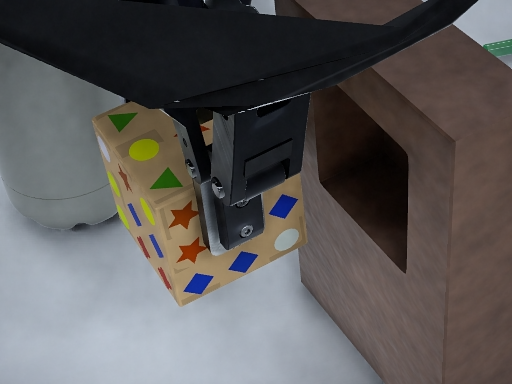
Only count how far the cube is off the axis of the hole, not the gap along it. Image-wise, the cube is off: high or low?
High

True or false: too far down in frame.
False

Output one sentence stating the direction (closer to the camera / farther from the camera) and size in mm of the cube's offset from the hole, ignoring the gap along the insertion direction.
The cube is 25 mm farther from the camera.

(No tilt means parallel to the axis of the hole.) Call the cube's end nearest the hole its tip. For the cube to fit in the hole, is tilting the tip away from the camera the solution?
Yes

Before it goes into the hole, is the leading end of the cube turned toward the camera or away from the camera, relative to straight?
toward

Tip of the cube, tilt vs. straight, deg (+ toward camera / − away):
2°
